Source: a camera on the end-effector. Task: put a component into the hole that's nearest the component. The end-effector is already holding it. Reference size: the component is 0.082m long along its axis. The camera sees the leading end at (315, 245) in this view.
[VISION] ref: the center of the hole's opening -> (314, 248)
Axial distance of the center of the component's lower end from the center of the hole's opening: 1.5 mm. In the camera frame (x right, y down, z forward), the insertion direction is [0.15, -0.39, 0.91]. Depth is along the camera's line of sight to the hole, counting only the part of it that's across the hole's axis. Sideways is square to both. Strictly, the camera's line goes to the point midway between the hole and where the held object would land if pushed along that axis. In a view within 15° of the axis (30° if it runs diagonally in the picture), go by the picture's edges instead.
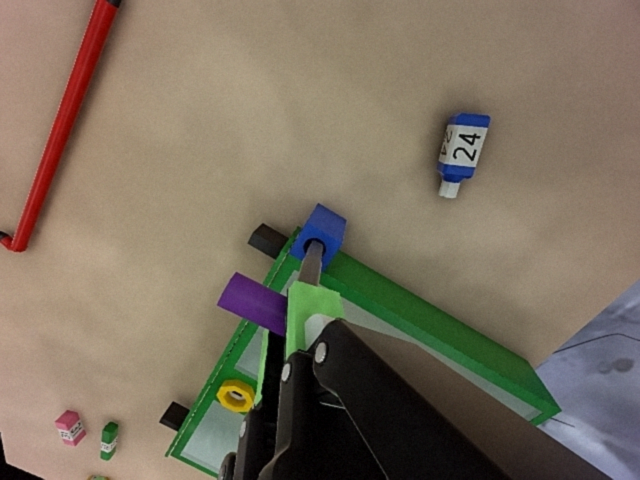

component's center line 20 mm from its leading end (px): (312, 260)
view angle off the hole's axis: 27°
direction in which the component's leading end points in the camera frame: [0.09, -0.44, 0.90]
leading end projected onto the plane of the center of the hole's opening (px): (316, 244)

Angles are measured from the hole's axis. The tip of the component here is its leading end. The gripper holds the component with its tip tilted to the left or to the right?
The tip is tilted to the left.

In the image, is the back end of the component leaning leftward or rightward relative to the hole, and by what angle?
Rightward, 4°

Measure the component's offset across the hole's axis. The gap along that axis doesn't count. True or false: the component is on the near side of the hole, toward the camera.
True

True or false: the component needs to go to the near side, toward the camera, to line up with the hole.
False

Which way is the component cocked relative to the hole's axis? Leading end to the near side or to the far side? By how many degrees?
near side, 1°
